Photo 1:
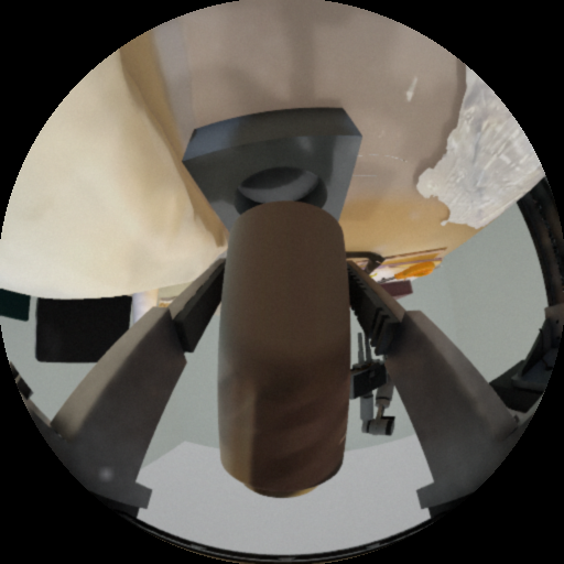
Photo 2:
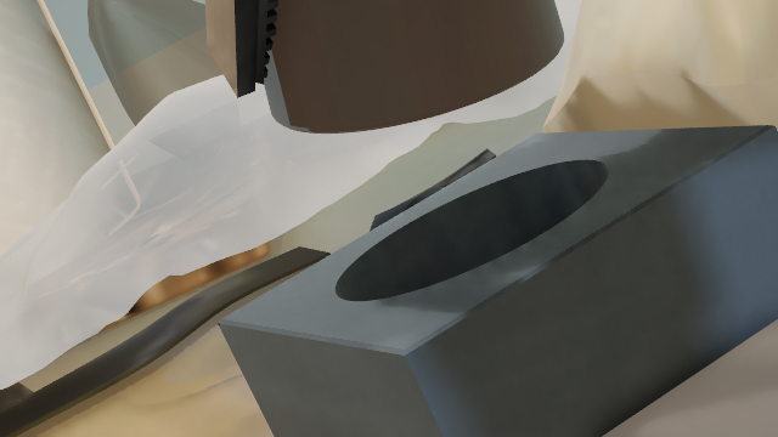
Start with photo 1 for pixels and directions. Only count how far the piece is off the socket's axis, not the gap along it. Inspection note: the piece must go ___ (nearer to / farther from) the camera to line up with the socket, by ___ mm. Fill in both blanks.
Farther from, 8.7 mm
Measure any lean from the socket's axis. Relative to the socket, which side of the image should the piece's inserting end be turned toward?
Left
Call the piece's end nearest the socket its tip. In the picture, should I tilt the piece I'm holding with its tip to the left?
Yes
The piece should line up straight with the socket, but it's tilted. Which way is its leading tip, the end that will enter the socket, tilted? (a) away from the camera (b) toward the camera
a
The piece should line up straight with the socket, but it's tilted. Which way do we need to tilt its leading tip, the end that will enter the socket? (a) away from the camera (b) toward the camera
b
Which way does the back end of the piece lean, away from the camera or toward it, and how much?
Toward the camera, 10 degrees.
